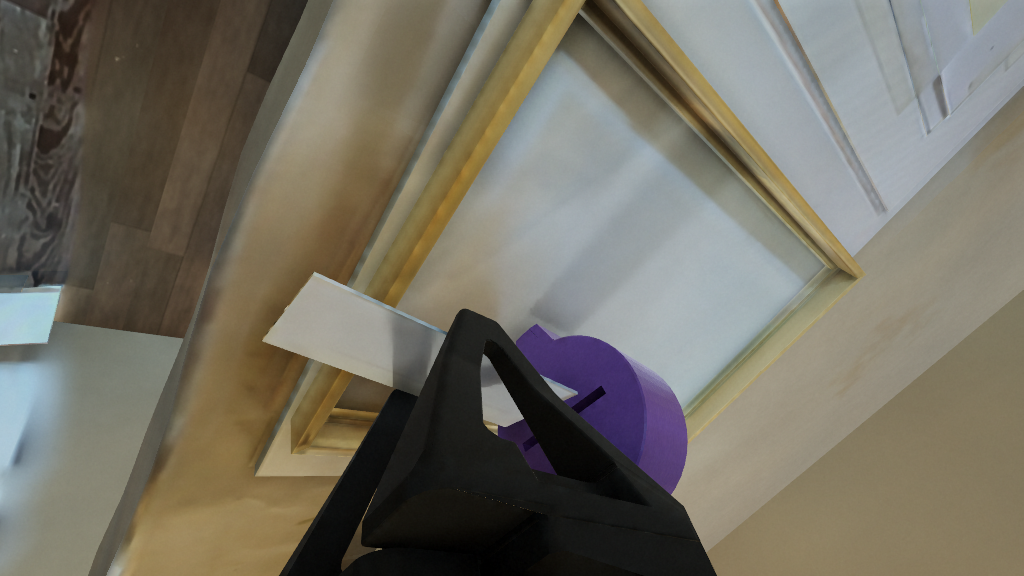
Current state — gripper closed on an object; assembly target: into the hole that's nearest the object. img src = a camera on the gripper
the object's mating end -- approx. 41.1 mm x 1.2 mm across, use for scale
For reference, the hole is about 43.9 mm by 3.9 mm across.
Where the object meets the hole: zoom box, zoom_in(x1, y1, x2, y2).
zoom_in(190, 96, 670, 576)
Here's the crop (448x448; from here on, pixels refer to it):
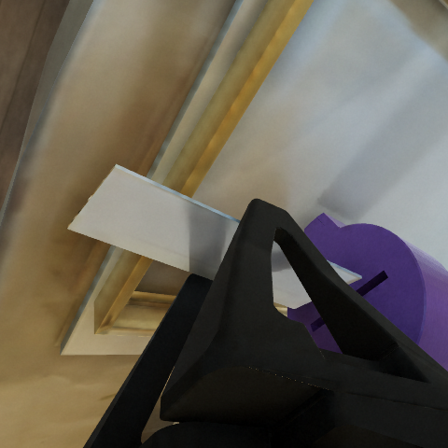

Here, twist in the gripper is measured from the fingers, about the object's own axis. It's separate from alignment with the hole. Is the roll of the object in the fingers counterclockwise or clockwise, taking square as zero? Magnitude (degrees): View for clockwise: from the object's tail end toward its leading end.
clockwise, 16 degrees

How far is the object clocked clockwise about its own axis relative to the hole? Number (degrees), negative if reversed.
17

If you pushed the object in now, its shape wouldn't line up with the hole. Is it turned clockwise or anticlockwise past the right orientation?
It's turned clockwise past it.

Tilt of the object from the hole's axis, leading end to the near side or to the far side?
near side

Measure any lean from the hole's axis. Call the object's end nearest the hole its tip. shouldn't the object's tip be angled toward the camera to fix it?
no

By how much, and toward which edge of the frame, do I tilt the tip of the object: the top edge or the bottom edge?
2° toward the top edge

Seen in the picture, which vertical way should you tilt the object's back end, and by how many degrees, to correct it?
Down, 2°
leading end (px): (326, 293)
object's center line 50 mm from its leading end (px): (222, 252)
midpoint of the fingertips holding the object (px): (235, 245)
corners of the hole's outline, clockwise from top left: (310, 324), (384, 269), (388, 277), (312, 332)
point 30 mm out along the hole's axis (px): (302, 287)
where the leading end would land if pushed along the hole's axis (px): (346, 300)
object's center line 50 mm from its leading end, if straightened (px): (233, 262)
